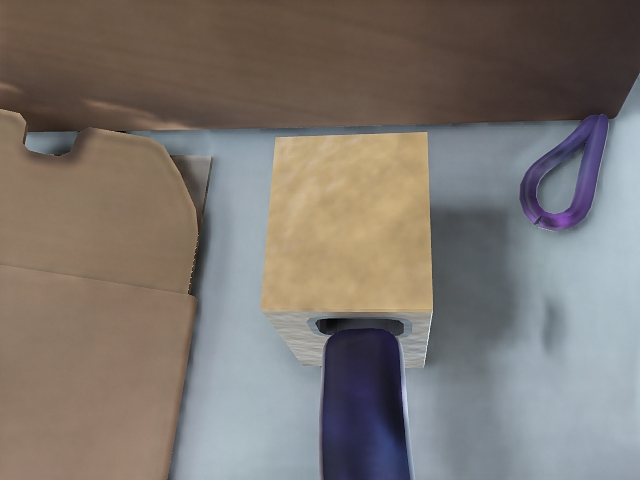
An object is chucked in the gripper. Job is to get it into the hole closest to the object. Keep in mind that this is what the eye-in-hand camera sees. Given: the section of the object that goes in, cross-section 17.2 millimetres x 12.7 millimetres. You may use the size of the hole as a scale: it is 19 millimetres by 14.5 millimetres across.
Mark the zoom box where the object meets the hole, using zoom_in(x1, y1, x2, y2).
zoom_in(270, 270, 480, 480)
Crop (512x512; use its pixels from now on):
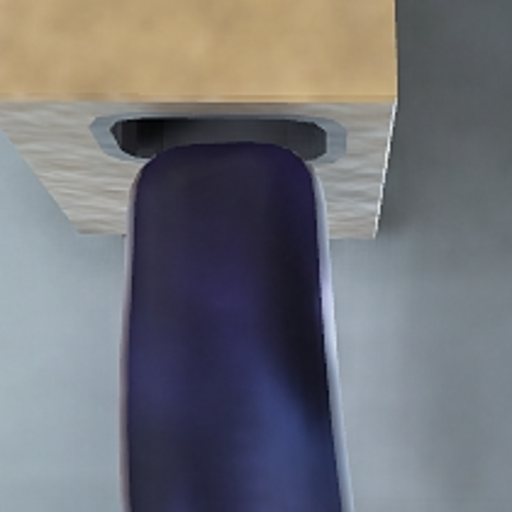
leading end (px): [224, 156]
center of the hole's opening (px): [219, 140]
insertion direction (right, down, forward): [0.05, -0.92, 0.40]
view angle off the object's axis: 68 deg
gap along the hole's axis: 0.0023 m
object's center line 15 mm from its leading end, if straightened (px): [221, 333]
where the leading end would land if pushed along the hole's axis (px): [224, 130]
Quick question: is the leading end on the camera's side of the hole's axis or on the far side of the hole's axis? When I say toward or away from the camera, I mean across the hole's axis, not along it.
camera's side
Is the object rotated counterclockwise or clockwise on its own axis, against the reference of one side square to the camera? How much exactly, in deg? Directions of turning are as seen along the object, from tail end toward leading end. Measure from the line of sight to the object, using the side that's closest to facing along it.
2 deg counterclockwise
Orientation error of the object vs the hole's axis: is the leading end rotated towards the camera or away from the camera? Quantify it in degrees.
7 deg away
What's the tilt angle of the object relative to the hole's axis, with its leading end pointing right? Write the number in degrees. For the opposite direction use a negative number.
-3
